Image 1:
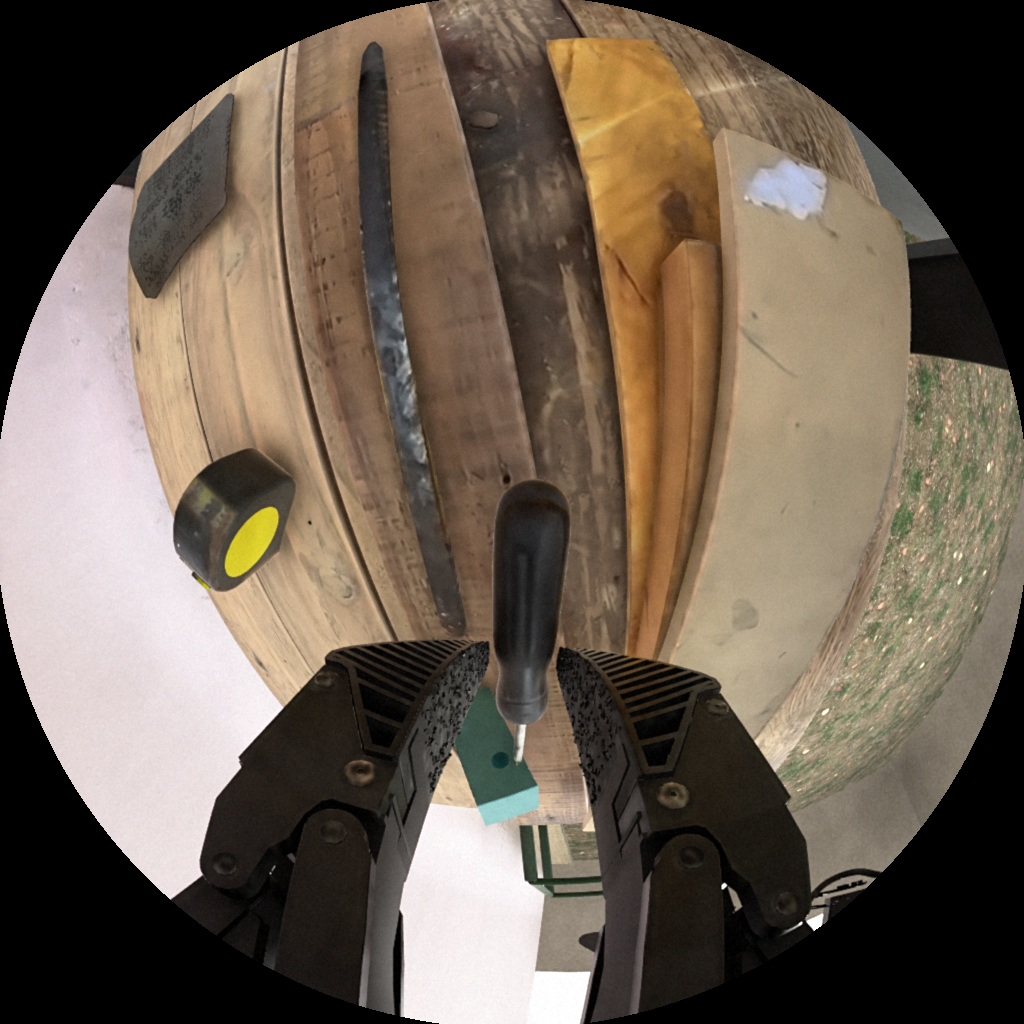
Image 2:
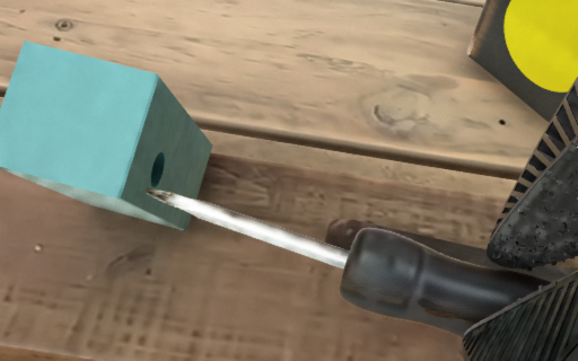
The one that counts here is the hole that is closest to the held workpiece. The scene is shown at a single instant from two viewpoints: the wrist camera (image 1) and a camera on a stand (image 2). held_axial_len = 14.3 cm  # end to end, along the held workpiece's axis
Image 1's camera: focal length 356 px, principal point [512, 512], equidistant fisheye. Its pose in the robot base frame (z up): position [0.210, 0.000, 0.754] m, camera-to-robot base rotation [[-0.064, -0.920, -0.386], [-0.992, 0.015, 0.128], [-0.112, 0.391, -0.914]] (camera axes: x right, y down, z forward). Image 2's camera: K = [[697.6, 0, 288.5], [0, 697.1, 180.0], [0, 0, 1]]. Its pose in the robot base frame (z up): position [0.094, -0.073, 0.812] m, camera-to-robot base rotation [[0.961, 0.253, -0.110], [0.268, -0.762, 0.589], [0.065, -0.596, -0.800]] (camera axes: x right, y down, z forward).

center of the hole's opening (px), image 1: [500, 760]
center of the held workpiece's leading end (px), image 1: [517, 764]
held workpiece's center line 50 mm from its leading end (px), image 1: [522, 712]
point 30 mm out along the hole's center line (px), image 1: [494, 730]
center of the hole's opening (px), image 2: [157, 169]
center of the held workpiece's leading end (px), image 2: [146, 190]
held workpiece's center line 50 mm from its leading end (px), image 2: [338, 258]
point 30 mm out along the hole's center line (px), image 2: [269, 199]
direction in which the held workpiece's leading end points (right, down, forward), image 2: [-0.93, -0.31, 0.18]
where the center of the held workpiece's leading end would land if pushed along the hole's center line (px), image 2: [143, 190]
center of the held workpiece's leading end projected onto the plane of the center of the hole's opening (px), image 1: [517, 765]
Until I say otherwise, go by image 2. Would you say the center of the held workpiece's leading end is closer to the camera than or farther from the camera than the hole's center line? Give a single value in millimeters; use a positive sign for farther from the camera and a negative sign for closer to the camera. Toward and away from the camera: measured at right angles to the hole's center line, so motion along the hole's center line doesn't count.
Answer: -7
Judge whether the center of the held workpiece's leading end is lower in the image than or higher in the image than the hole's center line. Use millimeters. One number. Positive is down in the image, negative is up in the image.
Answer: 6
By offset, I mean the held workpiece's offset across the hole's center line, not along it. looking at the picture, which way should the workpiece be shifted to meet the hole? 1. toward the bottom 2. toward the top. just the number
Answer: 2
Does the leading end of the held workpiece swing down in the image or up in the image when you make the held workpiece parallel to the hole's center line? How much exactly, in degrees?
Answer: down, 4.0°
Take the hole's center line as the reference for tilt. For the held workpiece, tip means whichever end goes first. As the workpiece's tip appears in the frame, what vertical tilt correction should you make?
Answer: Tip tilted down
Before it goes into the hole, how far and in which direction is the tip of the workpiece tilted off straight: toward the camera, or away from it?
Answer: 3.8° away from the camera
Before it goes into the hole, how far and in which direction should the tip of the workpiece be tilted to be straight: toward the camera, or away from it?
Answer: 3.8° toward the camera
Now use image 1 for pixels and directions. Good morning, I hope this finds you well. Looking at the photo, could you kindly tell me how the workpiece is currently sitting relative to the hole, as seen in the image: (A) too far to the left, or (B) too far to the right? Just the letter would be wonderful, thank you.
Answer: B
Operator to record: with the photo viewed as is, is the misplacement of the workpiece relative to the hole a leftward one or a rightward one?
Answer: Rightward
